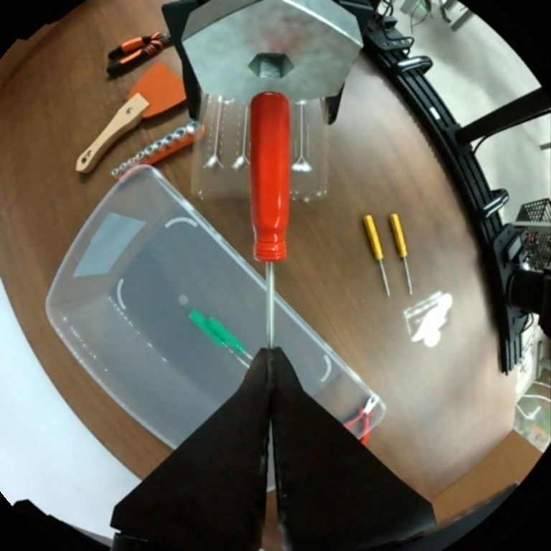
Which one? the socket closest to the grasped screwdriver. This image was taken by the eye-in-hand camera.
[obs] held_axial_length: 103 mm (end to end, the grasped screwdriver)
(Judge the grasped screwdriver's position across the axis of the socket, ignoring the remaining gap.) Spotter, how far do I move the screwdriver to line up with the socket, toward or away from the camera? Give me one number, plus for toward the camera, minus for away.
+2.8 mm

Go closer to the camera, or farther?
Closer.

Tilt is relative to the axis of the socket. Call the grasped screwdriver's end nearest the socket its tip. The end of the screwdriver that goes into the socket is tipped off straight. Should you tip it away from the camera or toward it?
away

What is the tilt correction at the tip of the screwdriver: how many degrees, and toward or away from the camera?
12.6° away from the camera
